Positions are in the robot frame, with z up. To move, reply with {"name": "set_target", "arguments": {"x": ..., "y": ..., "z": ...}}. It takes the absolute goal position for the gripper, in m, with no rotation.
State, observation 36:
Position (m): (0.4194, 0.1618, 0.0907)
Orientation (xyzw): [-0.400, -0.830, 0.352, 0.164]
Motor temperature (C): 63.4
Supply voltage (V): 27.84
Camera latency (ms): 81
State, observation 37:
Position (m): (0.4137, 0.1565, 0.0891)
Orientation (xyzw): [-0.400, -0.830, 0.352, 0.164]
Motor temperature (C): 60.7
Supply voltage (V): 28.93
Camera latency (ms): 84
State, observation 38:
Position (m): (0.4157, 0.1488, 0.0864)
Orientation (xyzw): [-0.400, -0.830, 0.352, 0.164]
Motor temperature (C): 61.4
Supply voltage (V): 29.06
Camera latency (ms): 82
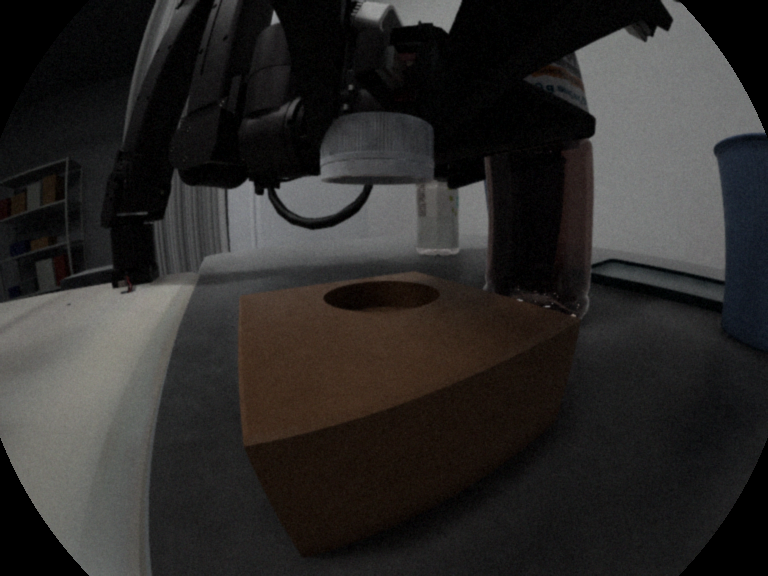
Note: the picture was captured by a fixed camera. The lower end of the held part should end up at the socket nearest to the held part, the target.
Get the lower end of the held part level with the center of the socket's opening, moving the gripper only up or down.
{"name": "set_target", "arguments": {"x": 0.4157, "y": 0.1488, "z": 0.0553}}

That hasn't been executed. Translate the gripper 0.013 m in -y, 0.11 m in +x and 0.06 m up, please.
{"name": "set_target", "arguments": {"x": 0.5257, "y": 0.1358, "z": 0.1464}}

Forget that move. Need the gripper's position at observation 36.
(0.4194, 0.1618, 0.0907)
